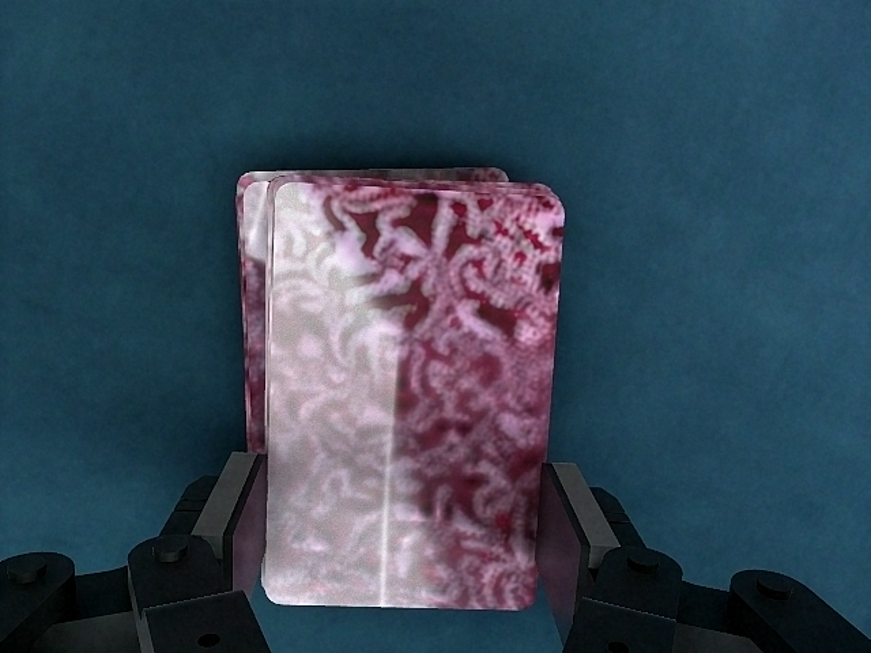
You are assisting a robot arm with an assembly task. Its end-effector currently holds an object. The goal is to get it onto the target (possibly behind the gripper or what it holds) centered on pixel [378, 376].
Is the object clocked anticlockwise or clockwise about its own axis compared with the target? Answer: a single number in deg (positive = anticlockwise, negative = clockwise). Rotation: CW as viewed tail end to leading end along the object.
-1

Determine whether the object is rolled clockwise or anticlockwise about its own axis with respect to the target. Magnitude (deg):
Clockwise, 1 degree

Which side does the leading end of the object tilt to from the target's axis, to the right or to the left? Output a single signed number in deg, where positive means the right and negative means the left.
4

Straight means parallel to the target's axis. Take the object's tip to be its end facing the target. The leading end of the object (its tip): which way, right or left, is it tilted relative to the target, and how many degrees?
Right, 4°

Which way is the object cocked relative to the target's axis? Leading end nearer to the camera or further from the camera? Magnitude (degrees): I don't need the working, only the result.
Further, 9 degrees

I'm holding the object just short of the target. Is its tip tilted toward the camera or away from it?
Away from the camera.

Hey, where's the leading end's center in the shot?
(405, 392)

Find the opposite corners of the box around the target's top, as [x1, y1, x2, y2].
[235, 170, 517, 565]

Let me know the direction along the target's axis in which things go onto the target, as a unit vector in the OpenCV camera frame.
[-0.18, -0.26, 0.95]

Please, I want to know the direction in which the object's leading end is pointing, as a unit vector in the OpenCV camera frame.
[-0.05, -0.14, 0.99]

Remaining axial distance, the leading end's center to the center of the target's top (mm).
12.3 mm

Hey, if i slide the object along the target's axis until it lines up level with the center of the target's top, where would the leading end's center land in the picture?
(398, 373)
